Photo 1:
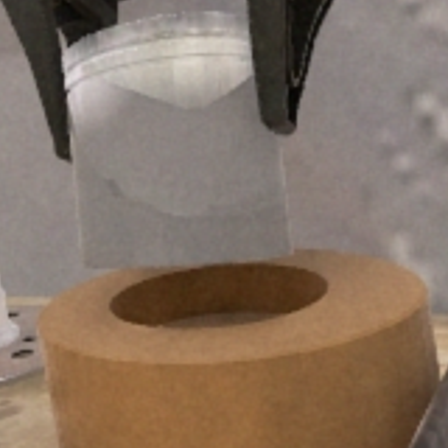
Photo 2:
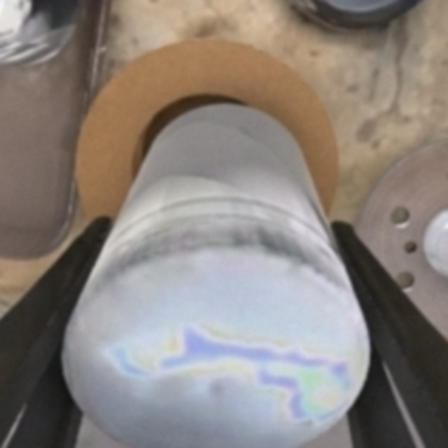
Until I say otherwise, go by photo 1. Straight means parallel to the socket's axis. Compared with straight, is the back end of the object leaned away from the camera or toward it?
Away from the camera
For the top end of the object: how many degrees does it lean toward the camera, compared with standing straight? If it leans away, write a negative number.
-11°
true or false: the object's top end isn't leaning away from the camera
false
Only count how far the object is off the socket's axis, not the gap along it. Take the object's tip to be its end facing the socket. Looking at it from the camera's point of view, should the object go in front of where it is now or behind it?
front
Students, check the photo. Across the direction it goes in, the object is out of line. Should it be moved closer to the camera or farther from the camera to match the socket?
Closer
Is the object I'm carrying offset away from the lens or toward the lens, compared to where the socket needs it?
It's offset away from the lens.
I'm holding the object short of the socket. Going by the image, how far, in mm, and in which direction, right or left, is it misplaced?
6.6 mm, left
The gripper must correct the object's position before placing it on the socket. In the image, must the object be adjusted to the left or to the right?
To the right
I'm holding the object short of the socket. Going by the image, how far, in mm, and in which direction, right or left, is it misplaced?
6.6 mm, left
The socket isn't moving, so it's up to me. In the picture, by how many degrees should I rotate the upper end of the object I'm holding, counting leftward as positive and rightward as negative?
3°
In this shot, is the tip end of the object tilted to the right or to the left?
It's tilted to the left.
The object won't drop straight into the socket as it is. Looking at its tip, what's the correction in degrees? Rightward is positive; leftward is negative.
+3°
